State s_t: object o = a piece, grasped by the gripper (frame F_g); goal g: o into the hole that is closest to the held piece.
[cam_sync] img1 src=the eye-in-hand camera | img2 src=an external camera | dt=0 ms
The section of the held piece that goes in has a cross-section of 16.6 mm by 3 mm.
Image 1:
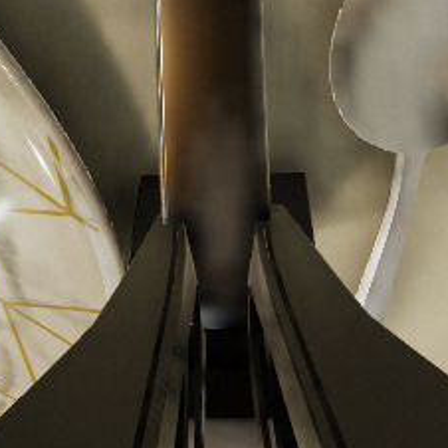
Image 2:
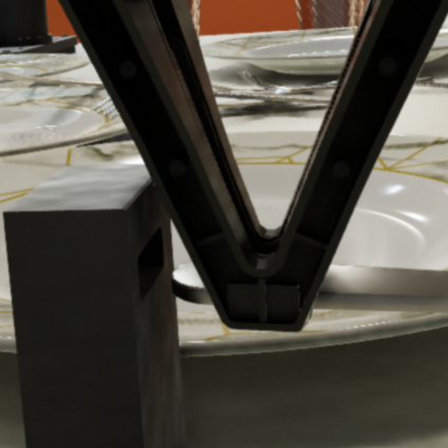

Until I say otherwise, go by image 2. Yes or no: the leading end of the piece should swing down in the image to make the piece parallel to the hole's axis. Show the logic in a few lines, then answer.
Leading end at (172, 279)
30 mm back along its center line: (344, 286)
If it were straight, that would be at (344, 277)
The difference has a component of 8.5 px down in the image
At about 5.87 px/mm, that's 8.5 / 5.87 = 1.4 mm
Its tail end leans asin(1.4 / 30) = 3° that way, so its leading end points up in the image
So: Yes
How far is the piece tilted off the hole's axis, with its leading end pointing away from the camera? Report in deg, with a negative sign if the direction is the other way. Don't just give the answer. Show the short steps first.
If it were straight, the piece would be seen about 79° from end-on
It's seen about 80° from end-on
Its tail end leans 80 - 79 = 1° away from the camera, so its leading end points toward the camera
So: -1
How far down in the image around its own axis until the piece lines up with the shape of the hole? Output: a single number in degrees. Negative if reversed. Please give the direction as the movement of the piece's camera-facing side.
-3
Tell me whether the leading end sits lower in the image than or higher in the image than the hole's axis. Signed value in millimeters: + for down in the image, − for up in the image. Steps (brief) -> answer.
Leading end at (172, 279), hole at (151, 262)
Gap along the axis ≈ 3.1 mm
Pushed straight in, it lands at (155, 279)
Its miss has a component of 17.6 px down in the image
Scale that way ≈ 5.69 px/mm
Offset = 17.6 / 5.69 = 3.1 mm
So: 3.1
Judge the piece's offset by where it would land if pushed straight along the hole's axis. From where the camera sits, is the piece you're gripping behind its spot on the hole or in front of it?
Behind
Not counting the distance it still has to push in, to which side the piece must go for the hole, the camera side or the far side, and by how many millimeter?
To the camera side, 2.9 mm.
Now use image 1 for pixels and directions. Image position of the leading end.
(221, 322)
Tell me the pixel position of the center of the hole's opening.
(233, 350)
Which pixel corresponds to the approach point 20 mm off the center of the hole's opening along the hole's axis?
(230, 280)
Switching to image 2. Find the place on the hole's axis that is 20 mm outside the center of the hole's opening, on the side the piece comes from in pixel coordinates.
(265, 260)
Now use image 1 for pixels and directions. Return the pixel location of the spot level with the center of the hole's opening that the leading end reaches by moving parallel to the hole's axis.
(222, 332)
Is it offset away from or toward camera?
Away
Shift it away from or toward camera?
Toward
